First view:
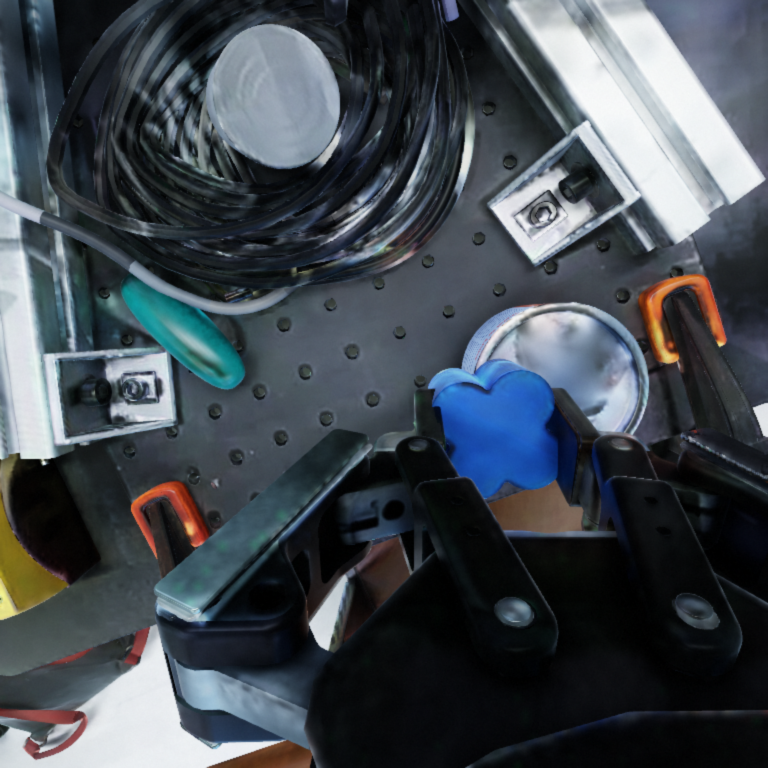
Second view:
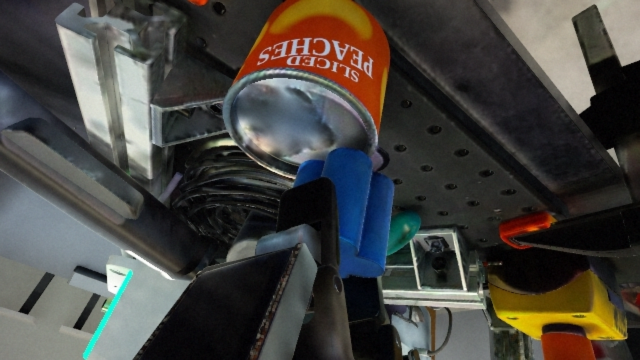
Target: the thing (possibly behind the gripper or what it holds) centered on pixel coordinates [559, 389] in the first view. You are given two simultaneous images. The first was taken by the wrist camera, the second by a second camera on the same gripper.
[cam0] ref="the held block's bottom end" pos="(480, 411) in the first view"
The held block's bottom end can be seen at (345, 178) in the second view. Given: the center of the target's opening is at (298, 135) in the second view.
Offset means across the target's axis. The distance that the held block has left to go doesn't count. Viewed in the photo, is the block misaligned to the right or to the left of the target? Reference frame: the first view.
Left
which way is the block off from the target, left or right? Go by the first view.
left
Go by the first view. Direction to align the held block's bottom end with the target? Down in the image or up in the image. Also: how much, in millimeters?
Up, 8.3 mm
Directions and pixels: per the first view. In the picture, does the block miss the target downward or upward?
It misses downward in the picture.
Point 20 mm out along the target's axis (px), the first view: (576, 398)
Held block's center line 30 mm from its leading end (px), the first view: (492, 429)
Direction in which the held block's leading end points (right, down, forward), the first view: [0.05, -0.14, 0.99]
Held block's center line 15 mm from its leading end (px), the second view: (339, 206)
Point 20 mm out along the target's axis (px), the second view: (285, 174)
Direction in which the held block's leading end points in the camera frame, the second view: [0.22, -0.79, 0.57]
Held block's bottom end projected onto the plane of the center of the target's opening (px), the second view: (346, 175)
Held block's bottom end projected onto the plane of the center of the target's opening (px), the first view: (479, 410)
